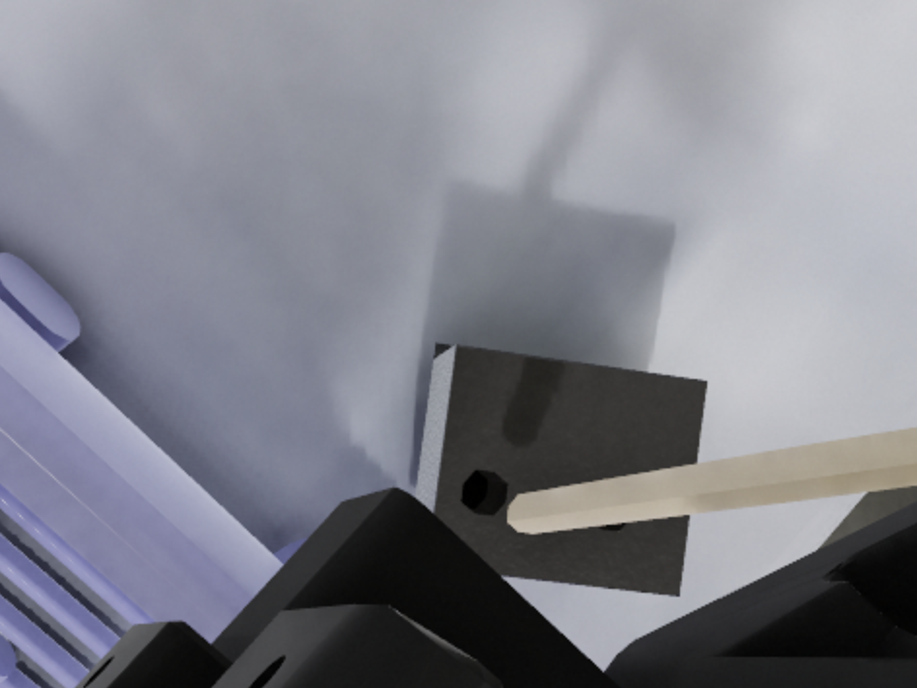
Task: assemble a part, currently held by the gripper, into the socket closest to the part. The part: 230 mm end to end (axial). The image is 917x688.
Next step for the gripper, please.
Swing the part's tail end 13° left and 5° toward the bottom of the picture, pivoting on its leading end. Shift the part 4.1 mm left and 2.9 mm toward the top of the picture. Then guide it straight in.
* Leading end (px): (523, 514)
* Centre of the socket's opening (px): (484, 492)
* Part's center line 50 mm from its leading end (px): (650, 495)
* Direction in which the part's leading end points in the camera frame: [-0.47, 0.07, 0.88]
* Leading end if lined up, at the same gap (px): (495, 495)
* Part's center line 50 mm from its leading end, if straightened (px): (563, 527)
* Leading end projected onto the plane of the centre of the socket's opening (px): (510, 510)
